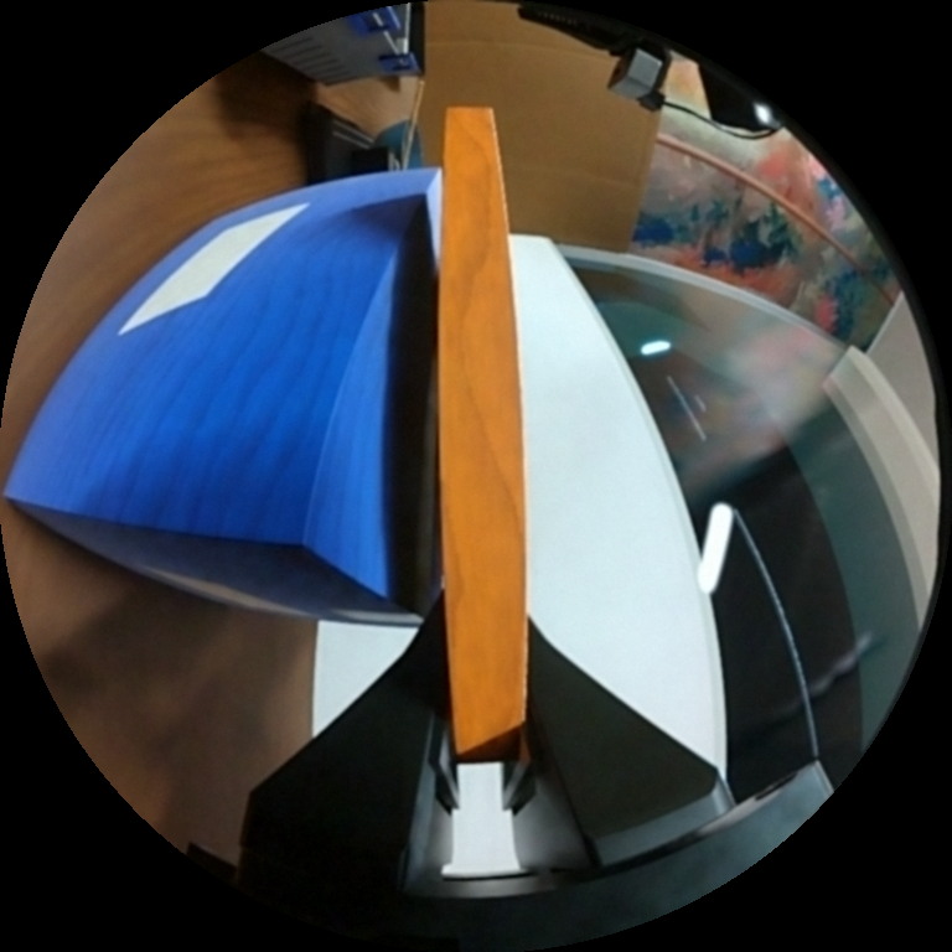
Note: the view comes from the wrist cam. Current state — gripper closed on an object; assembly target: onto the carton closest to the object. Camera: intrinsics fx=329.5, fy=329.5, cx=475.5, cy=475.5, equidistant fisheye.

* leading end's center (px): (450, 414)
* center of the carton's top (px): (435, 392)
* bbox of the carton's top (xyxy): [301, 166, 449, 630]
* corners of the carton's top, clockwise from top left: (441, 166), (449, 377), (442, 630), (301, 549)
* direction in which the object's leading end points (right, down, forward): [-1.00, 0.03, -0.05]
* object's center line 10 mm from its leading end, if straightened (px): (486, 414)
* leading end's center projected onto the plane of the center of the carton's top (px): (426, 414)
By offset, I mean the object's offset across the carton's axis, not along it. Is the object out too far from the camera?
No
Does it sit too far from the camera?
No.
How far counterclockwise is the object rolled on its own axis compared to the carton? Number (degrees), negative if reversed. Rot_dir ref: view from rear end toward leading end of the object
27.6
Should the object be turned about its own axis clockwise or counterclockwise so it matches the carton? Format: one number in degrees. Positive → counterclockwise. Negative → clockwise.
-27.6
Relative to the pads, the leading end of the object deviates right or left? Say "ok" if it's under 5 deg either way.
left
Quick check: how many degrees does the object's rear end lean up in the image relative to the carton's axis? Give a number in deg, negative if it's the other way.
1.1
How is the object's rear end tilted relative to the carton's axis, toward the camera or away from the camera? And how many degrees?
away, 1.4 deg
